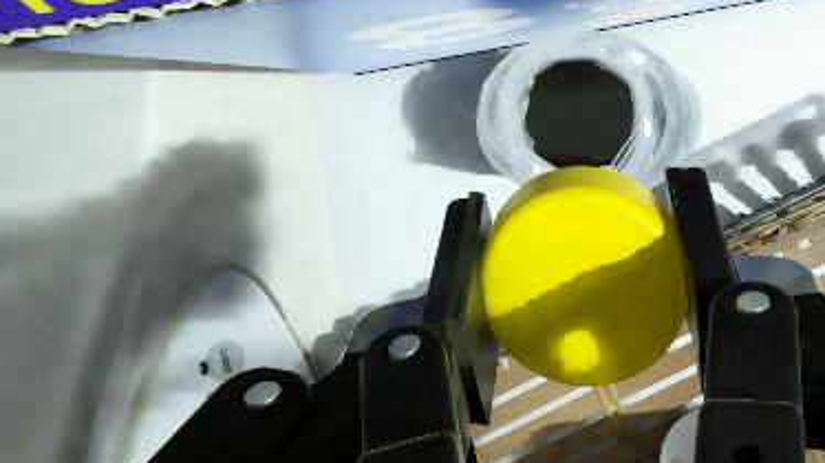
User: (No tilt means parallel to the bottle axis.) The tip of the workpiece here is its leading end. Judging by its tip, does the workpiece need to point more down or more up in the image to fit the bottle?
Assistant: down
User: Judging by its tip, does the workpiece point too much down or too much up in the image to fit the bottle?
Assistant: up
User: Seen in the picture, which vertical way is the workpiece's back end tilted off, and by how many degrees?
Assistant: Down, 7°
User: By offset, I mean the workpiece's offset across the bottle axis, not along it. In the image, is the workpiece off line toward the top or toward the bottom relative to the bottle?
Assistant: Toward the bottom
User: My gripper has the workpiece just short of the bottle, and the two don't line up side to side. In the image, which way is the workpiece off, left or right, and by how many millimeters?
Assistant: Right, 4 mm
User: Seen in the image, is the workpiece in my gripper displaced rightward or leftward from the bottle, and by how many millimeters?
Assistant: Rightward, 4 mm
